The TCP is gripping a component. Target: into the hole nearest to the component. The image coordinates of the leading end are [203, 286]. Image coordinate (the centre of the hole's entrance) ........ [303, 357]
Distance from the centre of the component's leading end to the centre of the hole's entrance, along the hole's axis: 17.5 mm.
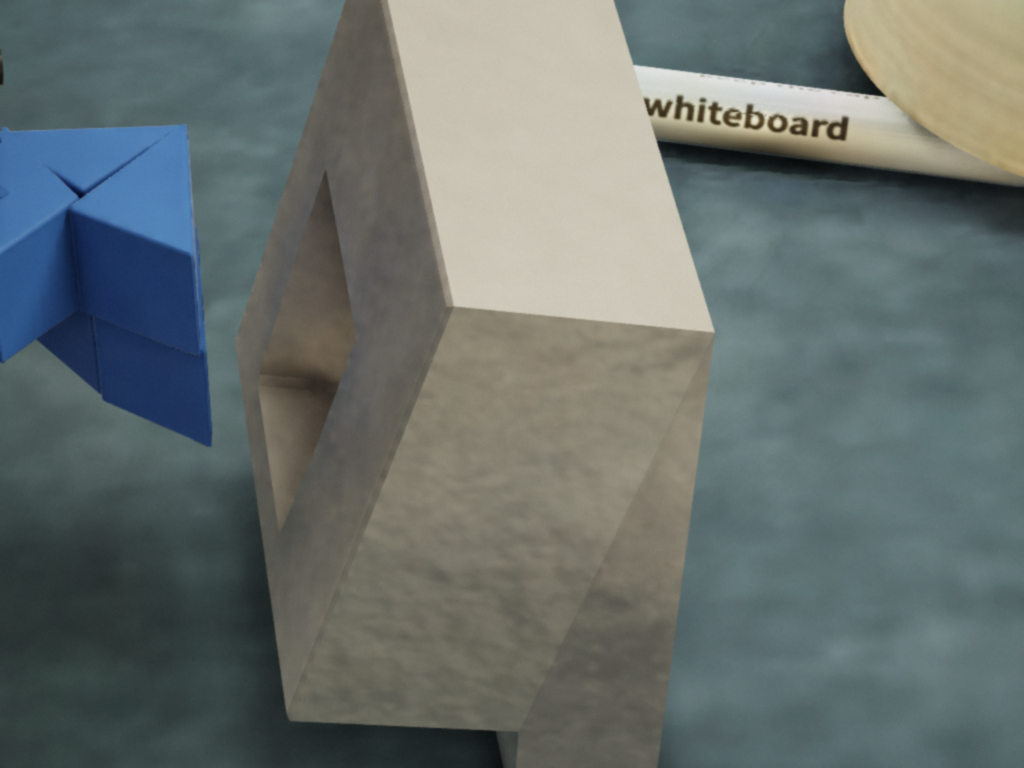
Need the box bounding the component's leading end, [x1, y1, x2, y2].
[189, 119, 216, 449]
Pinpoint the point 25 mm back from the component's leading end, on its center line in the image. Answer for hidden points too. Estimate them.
[54, 297]
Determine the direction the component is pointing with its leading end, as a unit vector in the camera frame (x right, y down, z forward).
[0.99, -0.08, 0.12]
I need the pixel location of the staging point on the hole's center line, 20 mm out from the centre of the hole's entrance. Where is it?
[188, 346]
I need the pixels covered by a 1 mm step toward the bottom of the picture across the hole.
5.9
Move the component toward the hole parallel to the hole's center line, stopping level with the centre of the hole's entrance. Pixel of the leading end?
[302, 296]
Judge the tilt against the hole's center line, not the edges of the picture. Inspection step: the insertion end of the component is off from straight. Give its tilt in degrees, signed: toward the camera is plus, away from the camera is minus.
12°
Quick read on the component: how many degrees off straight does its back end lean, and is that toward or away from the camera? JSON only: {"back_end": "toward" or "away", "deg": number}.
{"back_end": "away", "deg": 12}
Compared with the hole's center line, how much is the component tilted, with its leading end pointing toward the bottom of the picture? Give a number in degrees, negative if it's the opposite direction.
-10
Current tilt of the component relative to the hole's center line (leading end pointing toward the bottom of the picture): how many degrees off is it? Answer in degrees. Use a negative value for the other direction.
-10
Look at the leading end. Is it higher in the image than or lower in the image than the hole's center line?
Higher
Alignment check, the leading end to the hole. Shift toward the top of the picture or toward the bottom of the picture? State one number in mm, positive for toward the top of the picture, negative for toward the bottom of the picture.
-10.4
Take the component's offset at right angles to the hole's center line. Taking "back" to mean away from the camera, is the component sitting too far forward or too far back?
too far back
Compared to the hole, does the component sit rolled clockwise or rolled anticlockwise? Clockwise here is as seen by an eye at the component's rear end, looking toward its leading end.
Anticlockwise
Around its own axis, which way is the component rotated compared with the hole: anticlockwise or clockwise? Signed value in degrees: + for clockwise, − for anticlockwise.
-2
